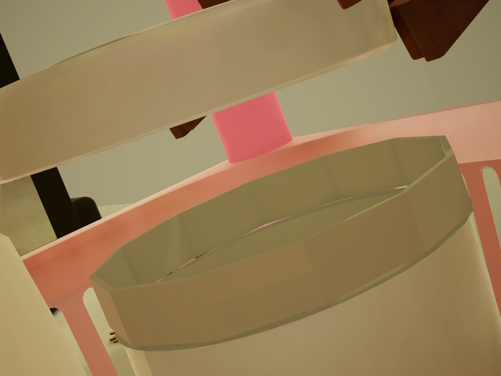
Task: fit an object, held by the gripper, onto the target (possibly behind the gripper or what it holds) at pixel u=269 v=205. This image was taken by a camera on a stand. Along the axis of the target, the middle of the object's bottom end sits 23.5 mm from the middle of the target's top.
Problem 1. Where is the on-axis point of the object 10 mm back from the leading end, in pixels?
(176, 70)
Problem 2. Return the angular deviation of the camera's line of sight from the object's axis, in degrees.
89
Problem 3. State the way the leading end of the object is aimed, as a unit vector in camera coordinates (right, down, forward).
[0.33, 0.94, 0.12]
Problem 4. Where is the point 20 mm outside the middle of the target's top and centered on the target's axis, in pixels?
(235, 117)
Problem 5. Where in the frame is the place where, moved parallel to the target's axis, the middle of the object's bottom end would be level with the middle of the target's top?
(233, 220)
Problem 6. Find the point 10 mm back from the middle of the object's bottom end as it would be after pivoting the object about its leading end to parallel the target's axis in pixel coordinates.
(175, 71)
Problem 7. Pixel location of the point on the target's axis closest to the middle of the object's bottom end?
(229, 102)
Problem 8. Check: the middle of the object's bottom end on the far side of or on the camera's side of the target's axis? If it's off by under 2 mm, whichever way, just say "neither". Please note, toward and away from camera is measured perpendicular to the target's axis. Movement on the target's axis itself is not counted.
neither
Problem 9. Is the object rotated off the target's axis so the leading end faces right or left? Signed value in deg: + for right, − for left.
-2
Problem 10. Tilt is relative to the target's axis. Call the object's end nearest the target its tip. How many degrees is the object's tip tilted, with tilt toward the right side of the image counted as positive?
-2°
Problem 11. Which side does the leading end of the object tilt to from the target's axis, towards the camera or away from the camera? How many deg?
3° towards
